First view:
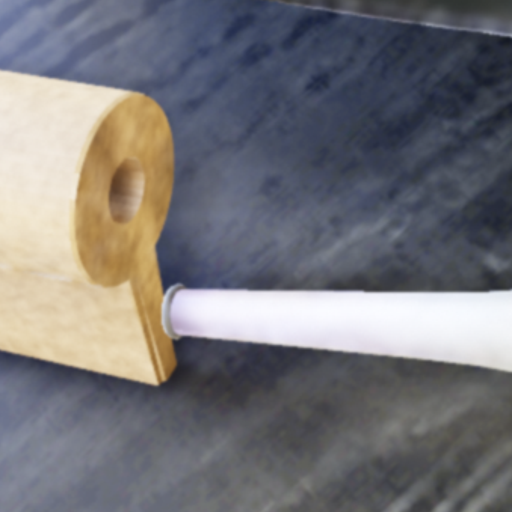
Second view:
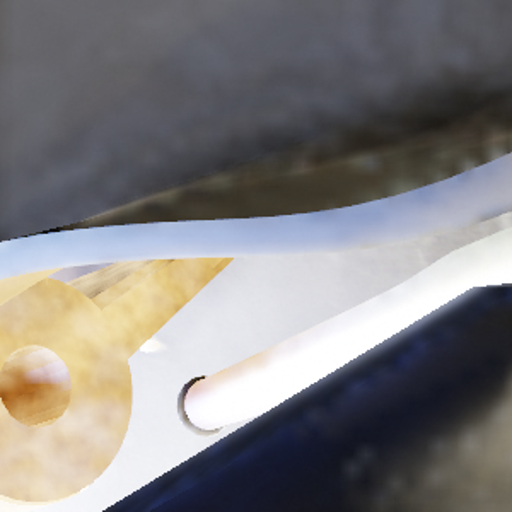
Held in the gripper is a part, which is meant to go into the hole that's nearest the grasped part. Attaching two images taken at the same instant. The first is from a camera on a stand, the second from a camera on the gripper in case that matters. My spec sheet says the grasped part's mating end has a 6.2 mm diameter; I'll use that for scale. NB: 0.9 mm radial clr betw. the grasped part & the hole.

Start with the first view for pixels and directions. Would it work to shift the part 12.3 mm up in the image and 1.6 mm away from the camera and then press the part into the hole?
Not yet. Swing the part's tail end 7° down in the image, pivoting on its leading end. Then make that move, and push it straight in.
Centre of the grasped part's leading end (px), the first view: (173, 311)
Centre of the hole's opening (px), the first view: (126, 190)
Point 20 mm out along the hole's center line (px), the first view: (281, 219)
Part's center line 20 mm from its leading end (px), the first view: (337, 321)
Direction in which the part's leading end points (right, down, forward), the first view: [-0.93, 0.01, 0.37]
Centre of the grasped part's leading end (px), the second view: (202, 407)
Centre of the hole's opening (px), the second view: (35, 386)
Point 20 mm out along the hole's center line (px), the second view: (167, 339)
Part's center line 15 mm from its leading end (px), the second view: (287, 374)
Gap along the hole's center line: 10.0 mm
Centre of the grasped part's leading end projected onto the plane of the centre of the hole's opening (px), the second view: (138, 428)
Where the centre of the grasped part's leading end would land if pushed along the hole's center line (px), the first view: (97, 295)
